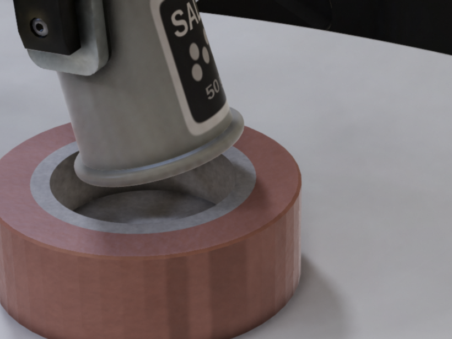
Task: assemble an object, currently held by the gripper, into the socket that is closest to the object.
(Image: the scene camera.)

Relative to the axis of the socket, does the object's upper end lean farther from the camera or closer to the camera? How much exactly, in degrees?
8° farther
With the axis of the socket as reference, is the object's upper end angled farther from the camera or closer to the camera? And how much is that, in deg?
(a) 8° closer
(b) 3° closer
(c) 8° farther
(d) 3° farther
c
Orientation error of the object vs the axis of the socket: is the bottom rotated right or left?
Right
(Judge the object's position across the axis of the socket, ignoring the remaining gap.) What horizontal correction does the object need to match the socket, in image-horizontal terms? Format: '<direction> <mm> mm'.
left 5 mm
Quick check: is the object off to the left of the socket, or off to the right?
It's off to the right.
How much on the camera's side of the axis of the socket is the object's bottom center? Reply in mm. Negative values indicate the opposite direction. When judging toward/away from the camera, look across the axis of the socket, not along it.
-1
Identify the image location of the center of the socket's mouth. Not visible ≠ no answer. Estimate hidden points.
x=143, y=177
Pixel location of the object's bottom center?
x=161, y=152
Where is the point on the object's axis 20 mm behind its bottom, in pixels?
x=140, y=82
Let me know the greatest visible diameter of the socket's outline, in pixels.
186
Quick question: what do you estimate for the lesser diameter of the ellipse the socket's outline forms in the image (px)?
86
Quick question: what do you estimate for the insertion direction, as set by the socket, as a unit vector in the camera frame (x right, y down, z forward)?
[0.03, 0.88, 0.48]
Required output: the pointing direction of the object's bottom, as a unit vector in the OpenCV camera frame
[0.27, 0.89, 0.35]
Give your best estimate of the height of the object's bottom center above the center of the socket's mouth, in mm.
7
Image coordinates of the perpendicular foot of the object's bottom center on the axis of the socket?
x=142, y=154
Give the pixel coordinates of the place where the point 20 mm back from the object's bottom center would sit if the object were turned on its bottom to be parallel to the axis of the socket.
x=158, y=83
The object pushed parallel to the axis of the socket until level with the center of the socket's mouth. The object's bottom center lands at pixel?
x=162, y=175
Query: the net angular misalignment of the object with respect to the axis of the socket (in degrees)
16
